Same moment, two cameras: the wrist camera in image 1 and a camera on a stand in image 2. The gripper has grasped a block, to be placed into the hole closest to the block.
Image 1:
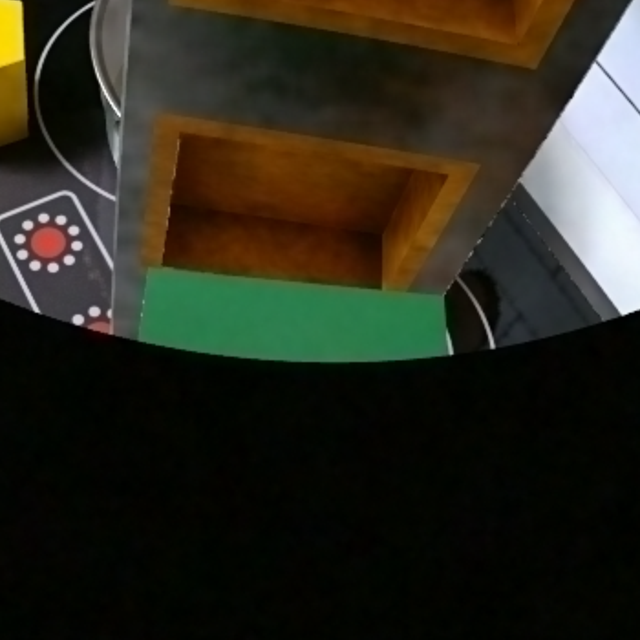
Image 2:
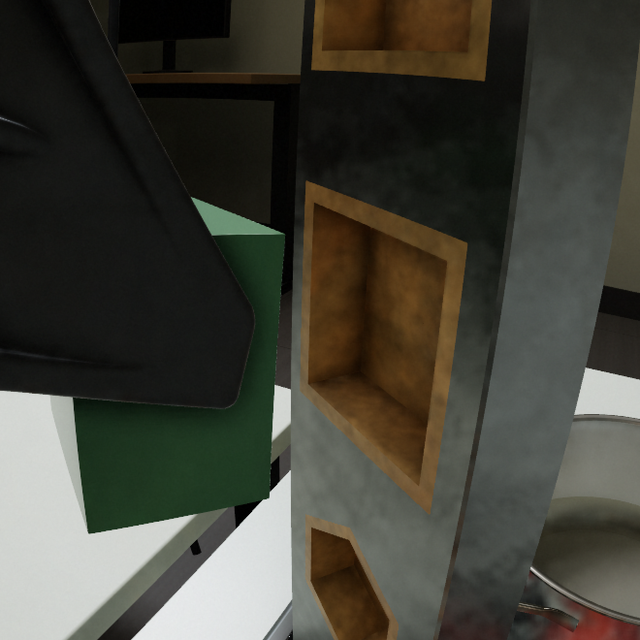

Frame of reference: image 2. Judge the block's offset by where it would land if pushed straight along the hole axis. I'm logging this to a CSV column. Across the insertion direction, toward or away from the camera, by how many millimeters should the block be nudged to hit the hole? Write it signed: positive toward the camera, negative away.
-1.3

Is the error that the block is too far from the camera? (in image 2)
No

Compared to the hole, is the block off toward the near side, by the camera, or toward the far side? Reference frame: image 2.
Toward the near side, 1.3 mm.

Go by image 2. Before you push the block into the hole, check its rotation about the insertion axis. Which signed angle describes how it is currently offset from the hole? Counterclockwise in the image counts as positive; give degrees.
+4°

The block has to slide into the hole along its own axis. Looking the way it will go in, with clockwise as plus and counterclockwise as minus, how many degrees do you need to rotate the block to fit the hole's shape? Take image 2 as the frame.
+4°

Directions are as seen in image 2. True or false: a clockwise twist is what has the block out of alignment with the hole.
False

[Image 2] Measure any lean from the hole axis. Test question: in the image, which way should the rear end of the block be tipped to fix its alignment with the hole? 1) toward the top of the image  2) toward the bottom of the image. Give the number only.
2

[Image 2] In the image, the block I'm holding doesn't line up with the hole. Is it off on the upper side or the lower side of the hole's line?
upper

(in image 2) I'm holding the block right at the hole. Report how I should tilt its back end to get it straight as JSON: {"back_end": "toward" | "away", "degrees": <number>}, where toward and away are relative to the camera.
{"back_end": "away", "degrees": 3}

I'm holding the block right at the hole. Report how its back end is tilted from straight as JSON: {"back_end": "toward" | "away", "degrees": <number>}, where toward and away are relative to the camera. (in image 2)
{"back_end": "toward", "degrees": 3}
